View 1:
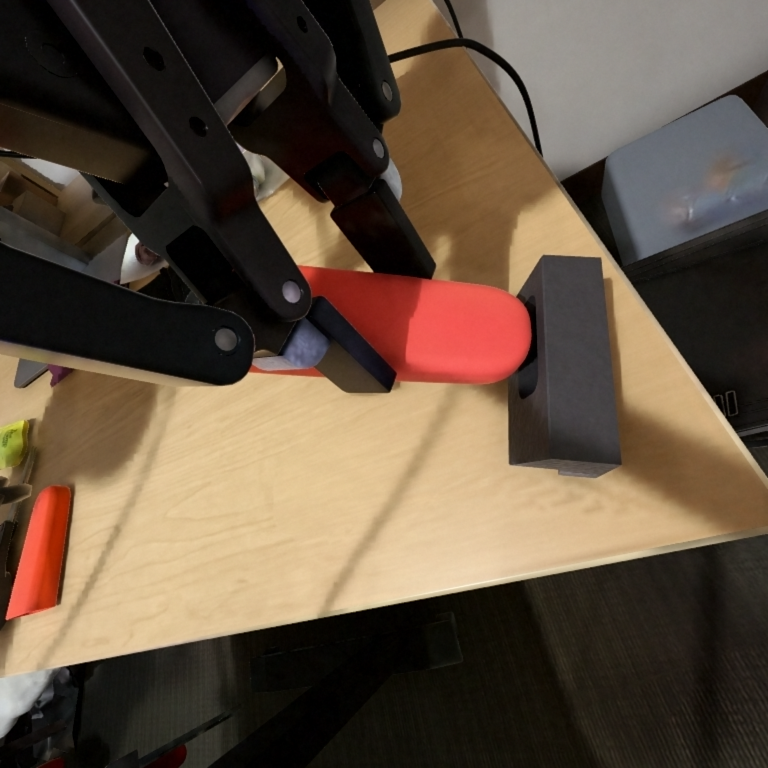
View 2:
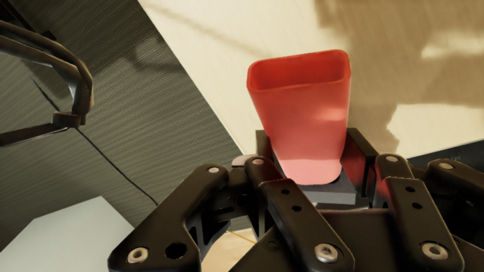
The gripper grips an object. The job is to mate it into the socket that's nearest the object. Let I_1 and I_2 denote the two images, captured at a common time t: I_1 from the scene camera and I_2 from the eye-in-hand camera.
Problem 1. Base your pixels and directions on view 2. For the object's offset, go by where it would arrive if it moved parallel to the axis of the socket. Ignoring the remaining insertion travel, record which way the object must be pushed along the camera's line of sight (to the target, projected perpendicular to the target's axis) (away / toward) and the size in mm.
Away, 5.3 mm
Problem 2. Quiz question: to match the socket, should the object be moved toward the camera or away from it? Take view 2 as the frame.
Away from it
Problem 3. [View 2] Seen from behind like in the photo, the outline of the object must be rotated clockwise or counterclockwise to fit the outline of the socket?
clockwise
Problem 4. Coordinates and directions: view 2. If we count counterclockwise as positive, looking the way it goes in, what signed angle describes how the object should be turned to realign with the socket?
-5°
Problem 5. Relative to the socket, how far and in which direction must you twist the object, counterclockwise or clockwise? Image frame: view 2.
Twist it 5° clockwise.
